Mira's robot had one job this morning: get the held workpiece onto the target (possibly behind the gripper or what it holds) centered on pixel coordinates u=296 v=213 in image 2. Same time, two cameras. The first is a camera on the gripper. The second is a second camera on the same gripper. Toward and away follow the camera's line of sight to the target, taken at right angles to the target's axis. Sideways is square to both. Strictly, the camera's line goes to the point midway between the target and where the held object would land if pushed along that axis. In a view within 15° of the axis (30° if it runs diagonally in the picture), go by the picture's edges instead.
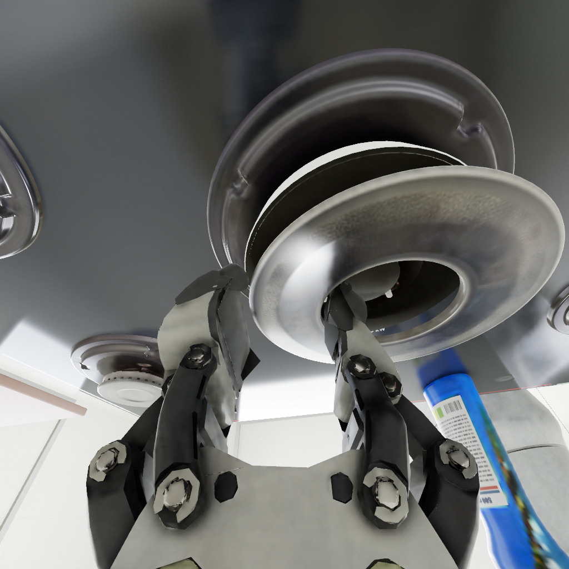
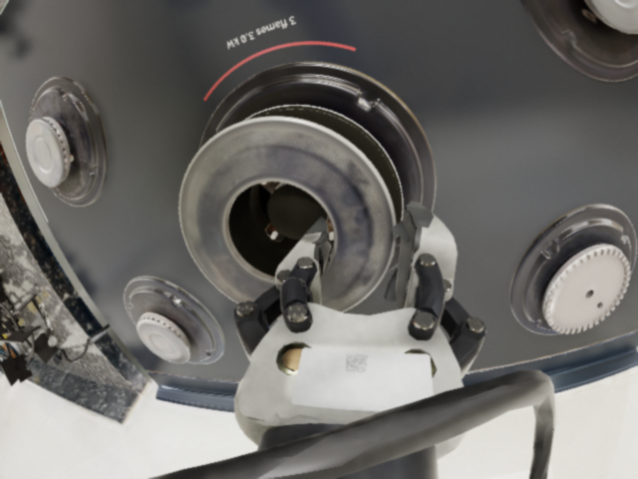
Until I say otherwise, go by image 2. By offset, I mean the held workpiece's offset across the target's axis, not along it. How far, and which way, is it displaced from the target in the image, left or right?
3.1 mm left

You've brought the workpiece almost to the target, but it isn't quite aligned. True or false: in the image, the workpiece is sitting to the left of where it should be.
True

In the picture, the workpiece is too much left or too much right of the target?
Too much left

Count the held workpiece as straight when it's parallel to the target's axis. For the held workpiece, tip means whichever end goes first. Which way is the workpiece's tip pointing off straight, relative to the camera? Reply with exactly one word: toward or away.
away

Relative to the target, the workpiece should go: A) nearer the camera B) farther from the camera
A

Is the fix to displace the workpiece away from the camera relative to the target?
No
